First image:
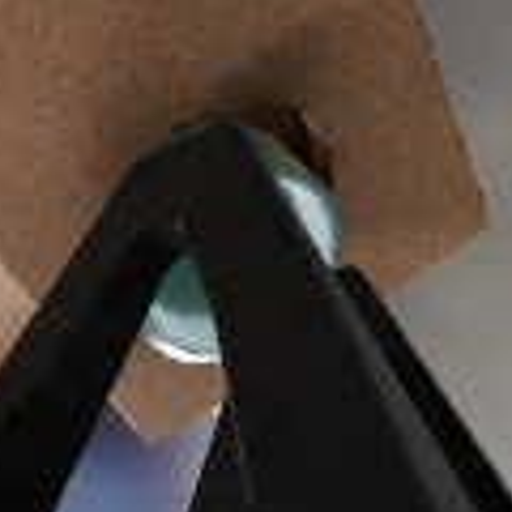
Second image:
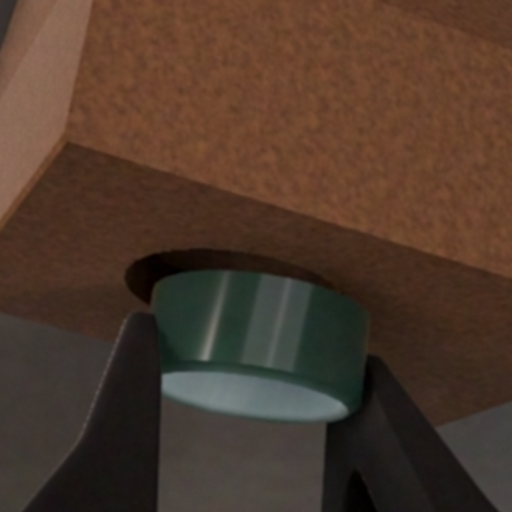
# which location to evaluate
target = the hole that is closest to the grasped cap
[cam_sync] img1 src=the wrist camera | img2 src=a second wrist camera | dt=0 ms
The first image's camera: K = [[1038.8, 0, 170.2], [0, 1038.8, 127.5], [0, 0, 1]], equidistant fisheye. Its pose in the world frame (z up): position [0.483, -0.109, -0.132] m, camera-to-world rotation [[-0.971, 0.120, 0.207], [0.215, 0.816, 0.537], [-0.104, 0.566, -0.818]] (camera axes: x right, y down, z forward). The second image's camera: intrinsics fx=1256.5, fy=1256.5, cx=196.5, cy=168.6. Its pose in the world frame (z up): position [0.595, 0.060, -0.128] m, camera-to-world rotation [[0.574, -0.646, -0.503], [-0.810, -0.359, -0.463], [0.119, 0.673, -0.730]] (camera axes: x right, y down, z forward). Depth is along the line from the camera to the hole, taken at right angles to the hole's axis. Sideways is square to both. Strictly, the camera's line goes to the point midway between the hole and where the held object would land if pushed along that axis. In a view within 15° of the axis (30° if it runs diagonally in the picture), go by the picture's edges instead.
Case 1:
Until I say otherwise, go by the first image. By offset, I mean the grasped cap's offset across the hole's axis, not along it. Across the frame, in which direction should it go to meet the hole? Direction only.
right
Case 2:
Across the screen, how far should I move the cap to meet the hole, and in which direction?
5 mm to the right
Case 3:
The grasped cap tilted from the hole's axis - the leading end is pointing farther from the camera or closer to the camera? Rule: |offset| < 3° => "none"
none
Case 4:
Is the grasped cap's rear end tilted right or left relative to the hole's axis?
right
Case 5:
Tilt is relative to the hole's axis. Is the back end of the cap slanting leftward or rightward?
It slants rightward.
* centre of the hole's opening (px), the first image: (232, 201)
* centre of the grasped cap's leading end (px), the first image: (202, 222)
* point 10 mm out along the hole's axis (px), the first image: (263, 242)
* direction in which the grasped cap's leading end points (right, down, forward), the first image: [-0.38, -0.41, 0.83]
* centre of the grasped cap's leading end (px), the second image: (260, 307)
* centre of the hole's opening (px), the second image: (235, 294)
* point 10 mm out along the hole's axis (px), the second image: (224, 366)
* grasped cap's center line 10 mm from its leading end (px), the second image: (250, 383)
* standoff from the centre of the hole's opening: 3 mm
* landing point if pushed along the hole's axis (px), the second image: (263, 287)
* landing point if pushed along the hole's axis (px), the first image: (195, 211)
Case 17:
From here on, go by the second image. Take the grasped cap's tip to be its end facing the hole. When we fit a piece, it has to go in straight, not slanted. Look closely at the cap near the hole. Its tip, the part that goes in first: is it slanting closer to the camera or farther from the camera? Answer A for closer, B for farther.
A
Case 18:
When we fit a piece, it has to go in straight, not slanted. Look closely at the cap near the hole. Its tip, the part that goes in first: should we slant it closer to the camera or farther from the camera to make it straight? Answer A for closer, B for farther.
B
